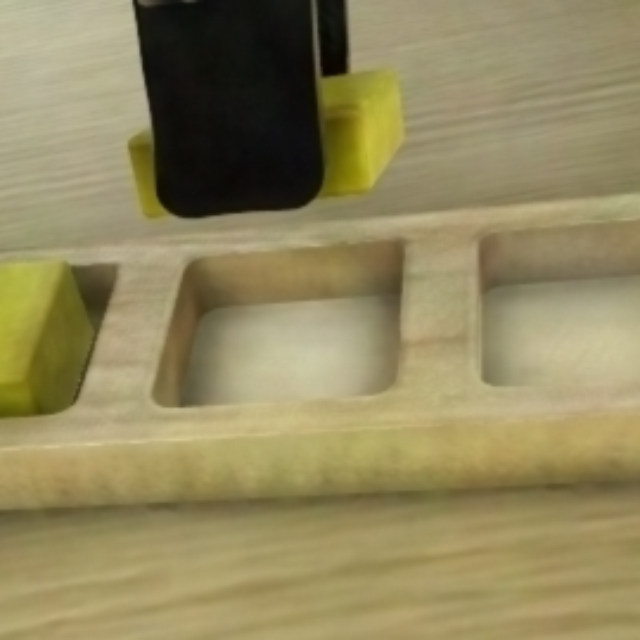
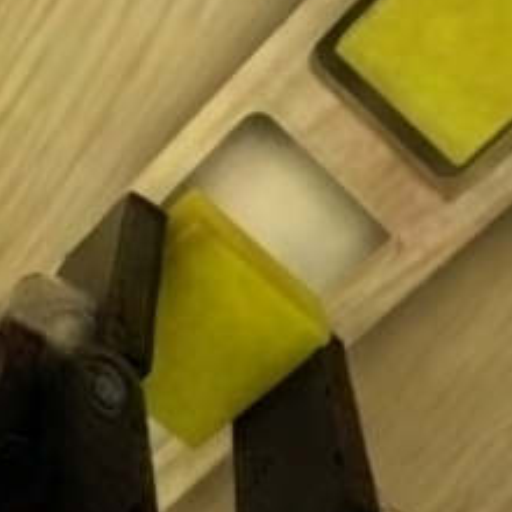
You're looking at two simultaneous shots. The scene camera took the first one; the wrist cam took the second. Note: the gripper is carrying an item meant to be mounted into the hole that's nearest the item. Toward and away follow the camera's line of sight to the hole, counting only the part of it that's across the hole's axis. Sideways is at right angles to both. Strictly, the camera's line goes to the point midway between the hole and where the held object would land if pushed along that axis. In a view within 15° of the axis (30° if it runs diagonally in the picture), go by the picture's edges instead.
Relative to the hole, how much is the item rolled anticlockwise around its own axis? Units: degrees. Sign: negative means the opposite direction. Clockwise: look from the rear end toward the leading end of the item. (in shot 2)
-4

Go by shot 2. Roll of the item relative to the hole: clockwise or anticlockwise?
Clockwise

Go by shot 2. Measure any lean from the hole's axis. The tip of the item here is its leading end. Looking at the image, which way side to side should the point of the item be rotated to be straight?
Right

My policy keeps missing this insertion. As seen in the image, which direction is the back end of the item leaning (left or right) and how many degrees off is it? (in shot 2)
Right, 19 degrees

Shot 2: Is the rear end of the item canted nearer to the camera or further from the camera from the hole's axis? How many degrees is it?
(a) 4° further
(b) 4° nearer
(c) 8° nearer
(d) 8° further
a

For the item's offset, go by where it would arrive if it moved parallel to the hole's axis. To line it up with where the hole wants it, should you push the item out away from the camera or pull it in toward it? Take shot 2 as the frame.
Pull in

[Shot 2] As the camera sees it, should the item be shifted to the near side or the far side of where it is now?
the near side

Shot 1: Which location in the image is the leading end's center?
(281, 179)

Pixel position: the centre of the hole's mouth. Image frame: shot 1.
(282, 318)

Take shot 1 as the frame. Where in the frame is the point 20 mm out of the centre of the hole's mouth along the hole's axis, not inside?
(259, 214)

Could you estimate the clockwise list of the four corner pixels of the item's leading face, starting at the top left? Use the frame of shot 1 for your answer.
(141, 221), (208, 166), (406, 141), (370, 195)

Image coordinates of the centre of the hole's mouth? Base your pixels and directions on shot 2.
(263, 239)

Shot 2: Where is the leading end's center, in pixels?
(192, 300)

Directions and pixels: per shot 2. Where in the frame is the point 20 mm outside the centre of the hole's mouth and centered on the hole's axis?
(244, 280)

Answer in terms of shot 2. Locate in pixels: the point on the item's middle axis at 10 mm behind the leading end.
(195, 340)

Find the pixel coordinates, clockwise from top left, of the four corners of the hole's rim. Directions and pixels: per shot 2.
(257, 103), (405, 248), (269, 370), (132, 230)

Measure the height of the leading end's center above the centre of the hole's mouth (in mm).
29 mm

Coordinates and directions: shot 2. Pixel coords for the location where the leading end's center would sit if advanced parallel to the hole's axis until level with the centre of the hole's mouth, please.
(228, 238)

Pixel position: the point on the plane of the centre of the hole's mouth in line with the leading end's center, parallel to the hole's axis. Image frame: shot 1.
(312, 336)
